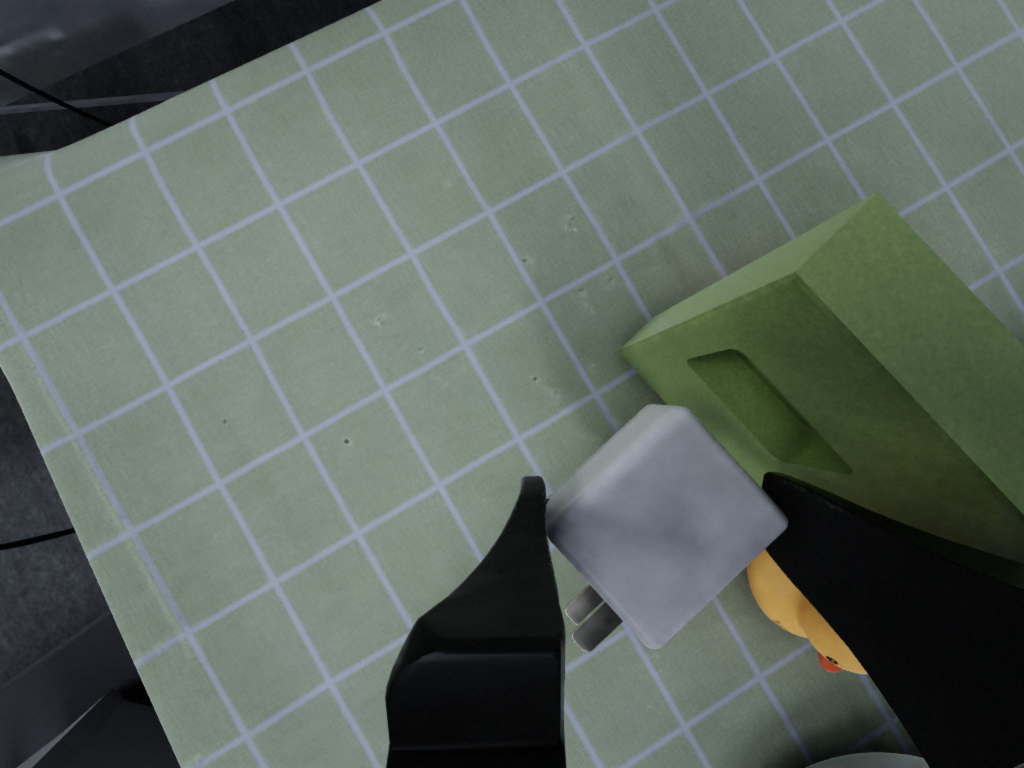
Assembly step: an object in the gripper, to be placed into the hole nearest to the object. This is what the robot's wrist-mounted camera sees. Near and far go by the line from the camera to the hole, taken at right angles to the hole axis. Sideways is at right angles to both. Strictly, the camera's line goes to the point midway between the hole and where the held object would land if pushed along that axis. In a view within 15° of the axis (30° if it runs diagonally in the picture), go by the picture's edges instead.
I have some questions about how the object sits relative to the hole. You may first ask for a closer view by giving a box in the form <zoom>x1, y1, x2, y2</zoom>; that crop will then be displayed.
<zoom>370, 190, 890, 710</zoom>
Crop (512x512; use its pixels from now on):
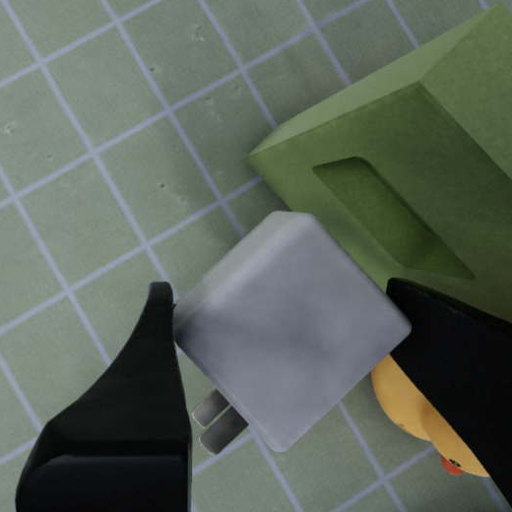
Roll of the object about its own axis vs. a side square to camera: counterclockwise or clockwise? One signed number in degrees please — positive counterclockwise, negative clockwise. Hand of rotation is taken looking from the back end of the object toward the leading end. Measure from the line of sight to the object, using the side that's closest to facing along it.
-25
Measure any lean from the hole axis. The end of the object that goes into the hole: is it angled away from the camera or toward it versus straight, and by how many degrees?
Toward the camera, 2°
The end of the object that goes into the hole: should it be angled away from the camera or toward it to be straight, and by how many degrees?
Away from the camera, 2°
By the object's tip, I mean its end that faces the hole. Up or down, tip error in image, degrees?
Down 2°
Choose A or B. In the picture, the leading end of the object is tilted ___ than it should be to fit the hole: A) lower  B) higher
A
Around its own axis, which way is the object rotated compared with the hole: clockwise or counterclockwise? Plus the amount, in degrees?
0 deg
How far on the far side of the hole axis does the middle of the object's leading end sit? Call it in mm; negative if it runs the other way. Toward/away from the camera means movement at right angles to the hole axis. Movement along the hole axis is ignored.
4.1
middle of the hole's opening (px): x=384, y=217
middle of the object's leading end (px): x=340, y=260
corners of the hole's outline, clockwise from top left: x=308, y=167, x=362, y=154, x=482, y=282, x=401, y=266
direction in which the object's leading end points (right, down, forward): [0.74, -0.67, 0.03]
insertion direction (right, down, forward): [0.73, -0.68, 0.07]
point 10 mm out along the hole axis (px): x=361, y=240
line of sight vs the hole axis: 66 deg
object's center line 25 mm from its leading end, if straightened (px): x=283, y=317
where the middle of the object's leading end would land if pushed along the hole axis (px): x=379, y=221
